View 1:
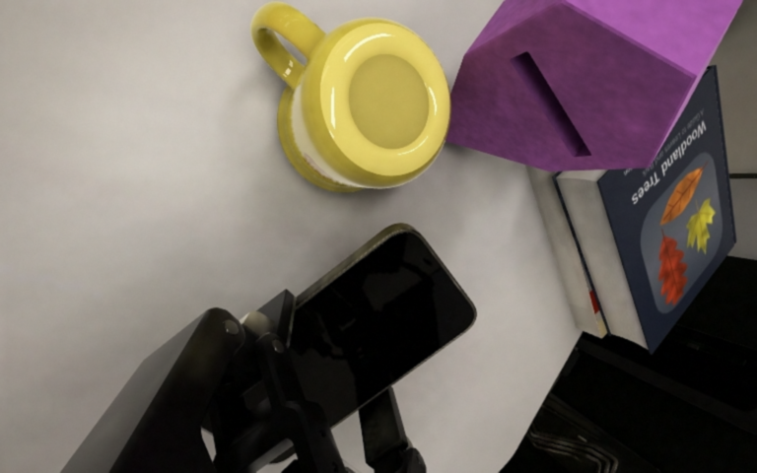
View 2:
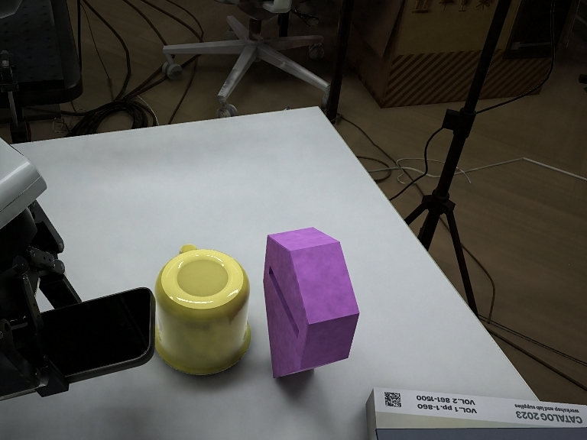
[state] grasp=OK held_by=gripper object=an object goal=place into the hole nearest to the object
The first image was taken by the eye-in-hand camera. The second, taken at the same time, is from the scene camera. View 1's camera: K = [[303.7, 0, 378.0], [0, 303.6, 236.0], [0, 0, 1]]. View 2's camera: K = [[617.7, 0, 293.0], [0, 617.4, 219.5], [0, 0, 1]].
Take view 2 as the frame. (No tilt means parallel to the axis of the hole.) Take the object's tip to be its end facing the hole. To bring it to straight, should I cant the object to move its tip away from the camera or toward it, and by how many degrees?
Tip away from the camera, 20°
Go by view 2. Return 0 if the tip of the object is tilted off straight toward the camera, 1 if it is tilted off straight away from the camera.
0
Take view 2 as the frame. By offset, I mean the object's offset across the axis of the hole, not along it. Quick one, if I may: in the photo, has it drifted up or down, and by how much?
Up, 4.9 mm
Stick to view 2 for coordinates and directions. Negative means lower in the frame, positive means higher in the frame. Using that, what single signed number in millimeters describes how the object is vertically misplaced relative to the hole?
+4.9 mm
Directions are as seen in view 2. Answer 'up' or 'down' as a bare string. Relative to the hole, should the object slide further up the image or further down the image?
down
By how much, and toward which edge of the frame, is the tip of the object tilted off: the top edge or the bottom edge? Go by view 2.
2° toward the top edge
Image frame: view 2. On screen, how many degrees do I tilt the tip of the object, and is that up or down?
2°, down
